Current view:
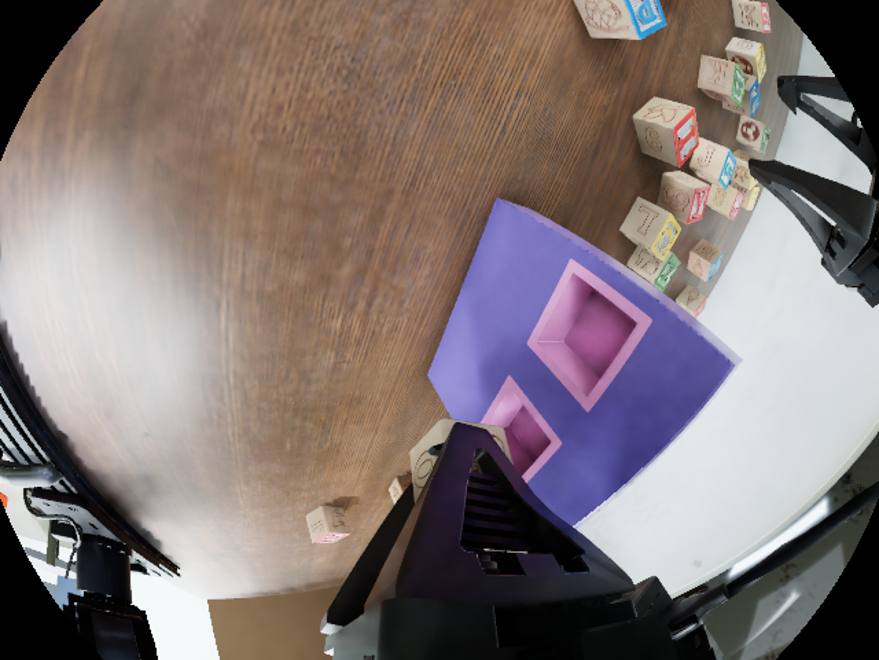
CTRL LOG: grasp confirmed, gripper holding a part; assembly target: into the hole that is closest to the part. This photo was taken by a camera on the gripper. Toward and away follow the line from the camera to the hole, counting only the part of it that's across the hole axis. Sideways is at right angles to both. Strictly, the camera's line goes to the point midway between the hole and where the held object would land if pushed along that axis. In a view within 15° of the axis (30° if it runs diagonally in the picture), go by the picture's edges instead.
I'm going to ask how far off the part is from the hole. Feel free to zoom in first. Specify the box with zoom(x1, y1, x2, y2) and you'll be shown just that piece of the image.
zoom(380, 310, 620, 550)
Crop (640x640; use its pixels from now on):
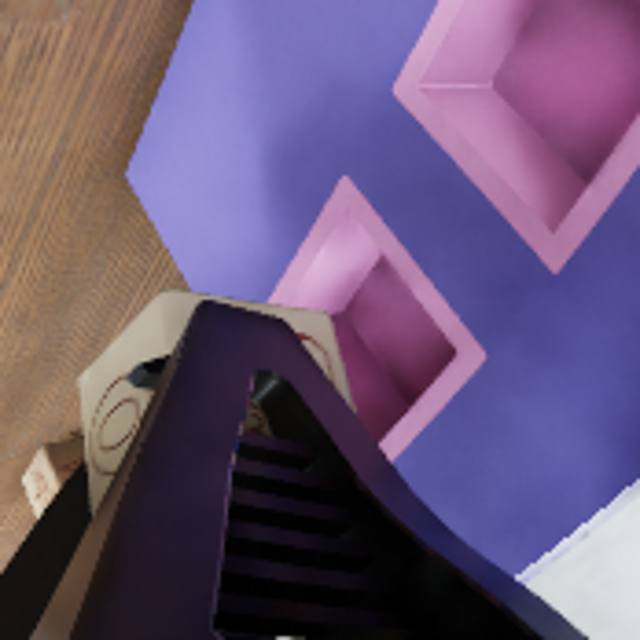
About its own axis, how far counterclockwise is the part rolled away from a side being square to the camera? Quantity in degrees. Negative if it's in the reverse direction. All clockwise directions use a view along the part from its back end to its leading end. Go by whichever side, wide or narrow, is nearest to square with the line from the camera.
+25
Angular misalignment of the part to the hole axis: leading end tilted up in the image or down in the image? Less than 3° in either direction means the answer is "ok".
Down
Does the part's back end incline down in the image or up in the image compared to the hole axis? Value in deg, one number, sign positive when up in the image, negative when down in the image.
+16
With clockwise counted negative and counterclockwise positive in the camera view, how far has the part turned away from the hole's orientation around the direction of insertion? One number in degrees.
-9°
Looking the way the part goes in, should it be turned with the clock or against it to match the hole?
Against it
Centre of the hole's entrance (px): (354, 339)
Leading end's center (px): (298, 439)
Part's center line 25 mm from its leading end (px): (156, 430)
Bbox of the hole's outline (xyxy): [271, 206, 458, 464]
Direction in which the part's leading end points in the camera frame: [0.88, 0.27, 0.40]
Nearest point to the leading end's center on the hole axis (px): (283, 357)
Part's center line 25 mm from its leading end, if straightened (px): (159, 478)
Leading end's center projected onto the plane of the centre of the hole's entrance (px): (369, 415)
